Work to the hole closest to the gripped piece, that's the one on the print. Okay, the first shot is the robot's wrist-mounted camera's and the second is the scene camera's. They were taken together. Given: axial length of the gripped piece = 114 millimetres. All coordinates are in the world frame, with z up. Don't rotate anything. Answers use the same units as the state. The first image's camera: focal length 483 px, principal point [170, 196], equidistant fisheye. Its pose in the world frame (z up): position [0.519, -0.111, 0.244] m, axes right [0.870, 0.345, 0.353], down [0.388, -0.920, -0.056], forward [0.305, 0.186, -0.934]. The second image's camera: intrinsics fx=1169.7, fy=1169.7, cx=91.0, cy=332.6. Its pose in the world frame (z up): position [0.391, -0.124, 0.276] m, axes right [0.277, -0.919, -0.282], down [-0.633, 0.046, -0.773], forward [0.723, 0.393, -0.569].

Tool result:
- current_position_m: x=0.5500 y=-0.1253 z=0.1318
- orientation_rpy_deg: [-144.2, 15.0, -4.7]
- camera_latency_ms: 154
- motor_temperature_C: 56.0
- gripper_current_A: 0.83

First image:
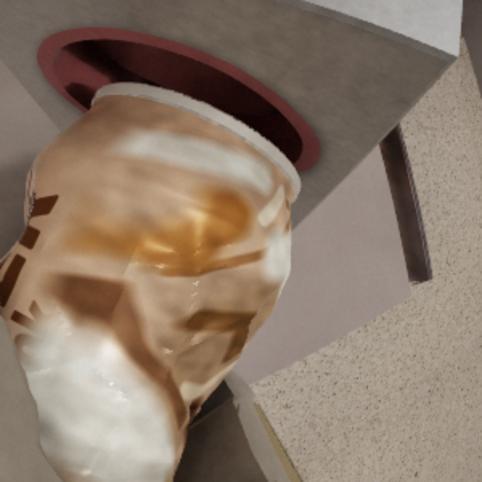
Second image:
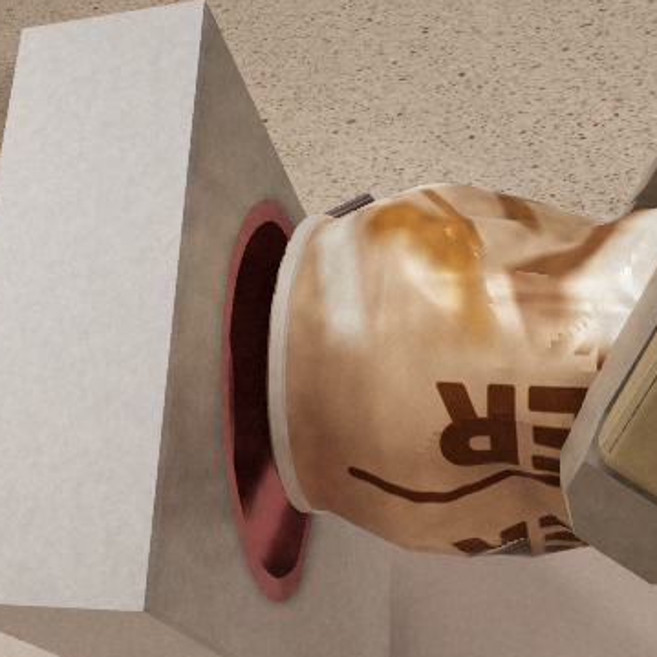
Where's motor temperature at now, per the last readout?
56.0 C

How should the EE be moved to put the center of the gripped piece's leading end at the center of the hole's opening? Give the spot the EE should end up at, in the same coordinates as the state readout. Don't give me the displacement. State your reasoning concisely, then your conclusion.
Now at x=0.5500 y=-0.1253 z=0.1318
Move by x=-0.0078 y=0.0050 z=-0.0013
x: 0.5500 - 0.0078 = 0.5422
y: -0.1253 + 0.0050 = -0.1203
z: 0.1318 - 0.0013 = 0.1305
Answer: x=0.5422 y=-0.1203 z=0.1305
